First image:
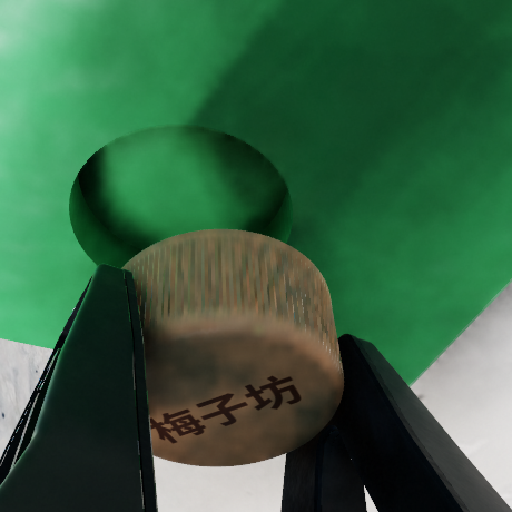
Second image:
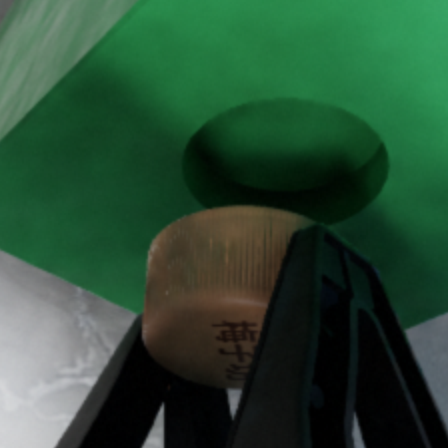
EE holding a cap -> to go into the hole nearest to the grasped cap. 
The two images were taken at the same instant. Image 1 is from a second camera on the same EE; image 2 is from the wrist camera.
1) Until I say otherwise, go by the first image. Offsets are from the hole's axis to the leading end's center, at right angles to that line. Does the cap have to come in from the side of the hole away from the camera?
Yes
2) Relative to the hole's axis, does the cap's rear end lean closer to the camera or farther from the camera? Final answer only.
Closer
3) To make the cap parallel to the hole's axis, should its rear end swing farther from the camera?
Yes
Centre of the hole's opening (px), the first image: [182, 220]
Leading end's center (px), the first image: [219, 314]
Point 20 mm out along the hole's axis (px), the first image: [177, 324]
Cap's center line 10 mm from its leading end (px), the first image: [220, 372]
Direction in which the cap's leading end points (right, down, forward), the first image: [-0.05, -0.71, 0.70]
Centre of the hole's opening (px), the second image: [283, 171]
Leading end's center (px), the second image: [246, 263]
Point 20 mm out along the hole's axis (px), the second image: [280, 277]
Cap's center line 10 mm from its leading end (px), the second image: [244, 320]
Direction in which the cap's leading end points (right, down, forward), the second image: [0.08, -0.86, 0.51]
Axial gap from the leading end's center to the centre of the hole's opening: 15.3 mm
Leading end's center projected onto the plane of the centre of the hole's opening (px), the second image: [250, 185]
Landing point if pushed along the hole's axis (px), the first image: [218, 238]
